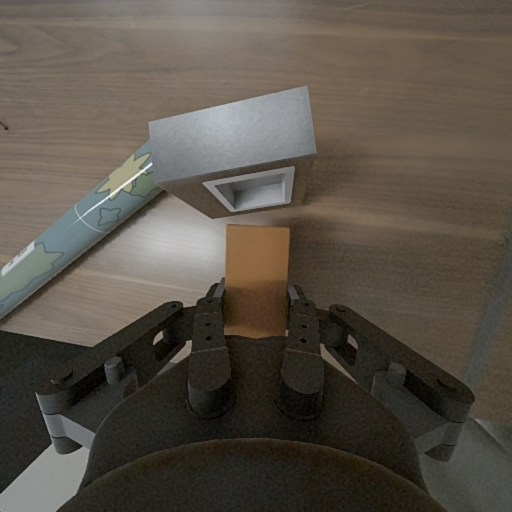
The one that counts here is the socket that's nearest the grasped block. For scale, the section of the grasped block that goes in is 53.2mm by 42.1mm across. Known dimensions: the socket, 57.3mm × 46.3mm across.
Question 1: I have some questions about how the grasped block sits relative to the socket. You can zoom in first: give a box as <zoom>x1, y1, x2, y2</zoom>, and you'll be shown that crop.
<zoom>120, 120, 380, 380</zoom>
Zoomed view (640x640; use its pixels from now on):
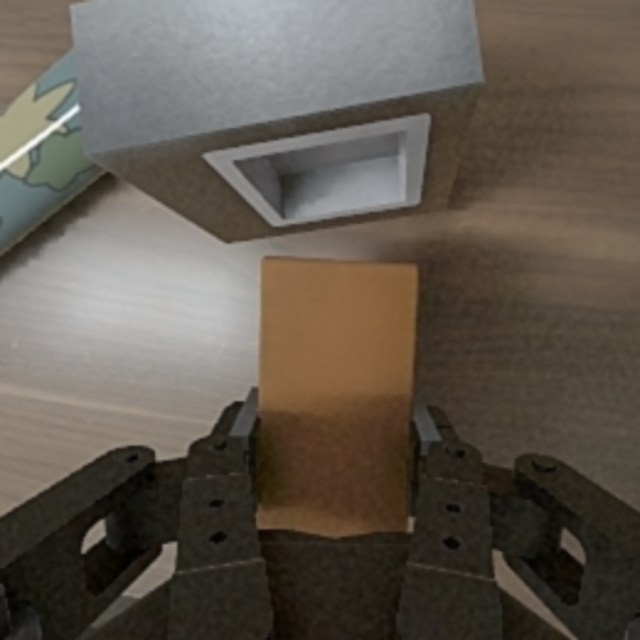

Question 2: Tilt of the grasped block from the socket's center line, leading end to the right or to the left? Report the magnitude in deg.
Right, 10 deg

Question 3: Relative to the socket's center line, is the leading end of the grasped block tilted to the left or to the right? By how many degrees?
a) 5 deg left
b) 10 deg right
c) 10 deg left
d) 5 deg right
b

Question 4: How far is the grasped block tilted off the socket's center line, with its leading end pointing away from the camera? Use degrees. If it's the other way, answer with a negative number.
-8

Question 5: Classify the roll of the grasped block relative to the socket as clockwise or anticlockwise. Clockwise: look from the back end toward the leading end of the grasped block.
Clockwise

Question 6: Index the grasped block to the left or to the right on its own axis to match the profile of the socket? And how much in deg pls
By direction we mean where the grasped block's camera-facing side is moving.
Left, 8 deg

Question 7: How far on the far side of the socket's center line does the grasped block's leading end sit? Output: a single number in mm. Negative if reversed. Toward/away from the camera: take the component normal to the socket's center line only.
0.7
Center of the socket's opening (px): (332, 184)
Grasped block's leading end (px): (339, 265)
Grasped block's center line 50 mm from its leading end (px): (330, 421)
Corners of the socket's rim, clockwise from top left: (230, 161), (407, 129), (405, 201), (283, 220)
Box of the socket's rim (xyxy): [230, 129, 407, 220]
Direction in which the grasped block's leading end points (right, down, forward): [0.06, -0.99, -0.08]
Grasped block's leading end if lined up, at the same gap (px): (341, 264)
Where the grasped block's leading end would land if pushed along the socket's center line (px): (330, 185)
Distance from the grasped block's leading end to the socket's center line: 1.0 mm
